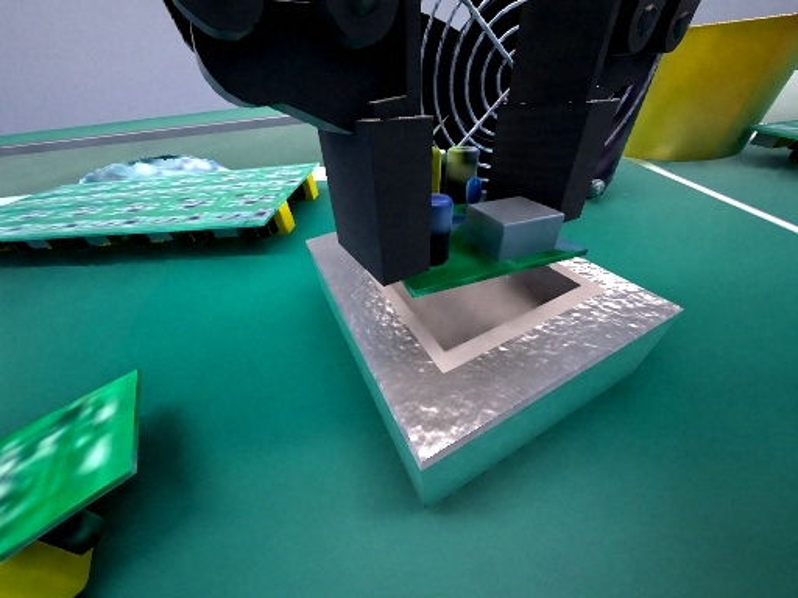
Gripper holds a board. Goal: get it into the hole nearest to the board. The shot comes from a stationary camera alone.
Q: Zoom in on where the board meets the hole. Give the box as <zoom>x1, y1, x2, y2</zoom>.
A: <zoom>240, 20, 730, 510</zoom>
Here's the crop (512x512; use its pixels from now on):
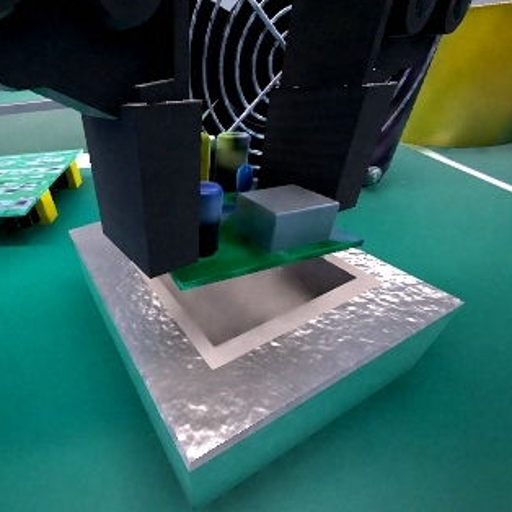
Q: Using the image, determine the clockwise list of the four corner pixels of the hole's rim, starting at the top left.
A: (123, 235), (226, 202), (357, 277), (214, 347)
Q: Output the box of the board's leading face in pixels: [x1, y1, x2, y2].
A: [113, 179, 362, 292]
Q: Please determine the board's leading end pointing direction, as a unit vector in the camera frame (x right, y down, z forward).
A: [0.03, 0.80, 0.60]
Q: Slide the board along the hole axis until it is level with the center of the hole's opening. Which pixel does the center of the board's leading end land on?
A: (211, 266)
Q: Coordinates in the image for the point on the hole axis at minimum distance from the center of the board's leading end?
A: (224, 204)
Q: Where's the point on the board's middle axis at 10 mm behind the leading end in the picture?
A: (215, 170)
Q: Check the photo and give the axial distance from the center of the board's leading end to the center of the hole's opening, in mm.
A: 14.3
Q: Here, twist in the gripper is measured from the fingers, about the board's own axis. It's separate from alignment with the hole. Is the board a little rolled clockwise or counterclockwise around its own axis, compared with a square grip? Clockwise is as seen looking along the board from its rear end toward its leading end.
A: clockwise
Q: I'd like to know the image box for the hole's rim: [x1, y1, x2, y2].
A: [123, 202, 357, 347]
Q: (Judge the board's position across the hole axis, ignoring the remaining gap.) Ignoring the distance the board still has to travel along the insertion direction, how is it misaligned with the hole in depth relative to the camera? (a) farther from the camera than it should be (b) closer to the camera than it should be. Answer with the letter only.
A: b
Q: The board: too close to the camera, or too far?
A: Too close
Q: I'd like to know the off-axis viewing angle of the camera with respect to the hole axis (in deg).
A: 56
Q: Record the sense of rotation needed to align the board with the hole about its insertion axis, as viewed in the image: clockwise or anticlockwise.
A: anticlockwise
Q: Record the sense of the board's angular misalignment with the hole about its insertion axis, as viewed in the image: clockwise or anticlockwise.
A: clockwise
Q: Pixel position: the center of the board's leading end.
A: (212, 216)
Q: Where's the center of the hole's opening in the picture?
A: (222, 253)
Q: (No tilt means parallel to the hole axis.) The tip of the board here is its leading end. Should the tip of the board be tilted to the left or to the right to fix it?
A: The tip should be tilted to the right.
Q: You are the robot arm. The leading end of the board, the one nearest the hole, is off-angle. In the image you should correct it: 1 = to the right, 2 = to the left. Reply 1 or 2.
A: 1
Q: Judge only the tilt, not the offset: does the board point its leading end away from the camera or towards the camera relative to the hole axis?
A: towards
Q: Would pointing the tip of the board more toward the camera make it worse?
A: Yes
